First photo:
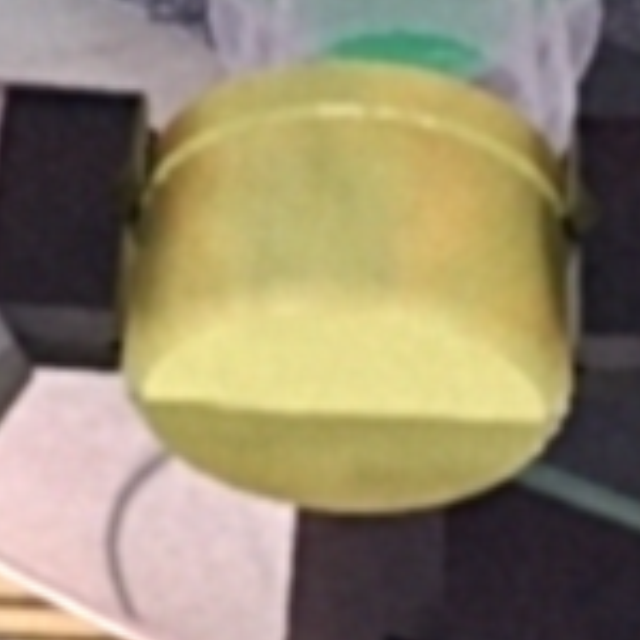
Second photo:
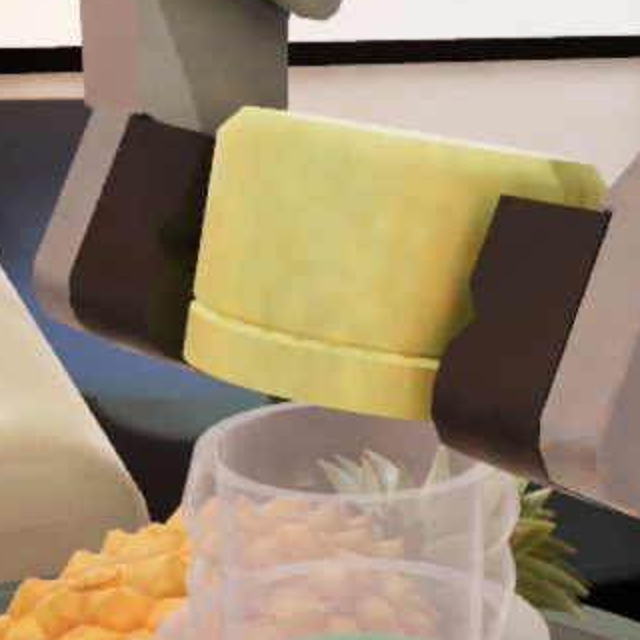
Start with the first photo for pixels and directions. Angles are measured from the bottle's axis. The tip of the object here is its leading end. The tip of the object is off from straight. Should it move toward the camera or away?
away
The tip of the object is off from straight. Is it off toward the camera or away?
toward
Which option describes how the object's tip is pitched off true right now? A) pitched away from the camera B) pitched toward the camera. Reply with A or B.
B
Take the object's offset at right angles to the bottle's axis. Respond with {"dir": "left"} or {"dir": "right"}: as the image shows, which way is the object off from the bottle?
{"dir": "left"}
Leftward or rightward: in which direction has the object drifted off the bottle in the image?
Leftward
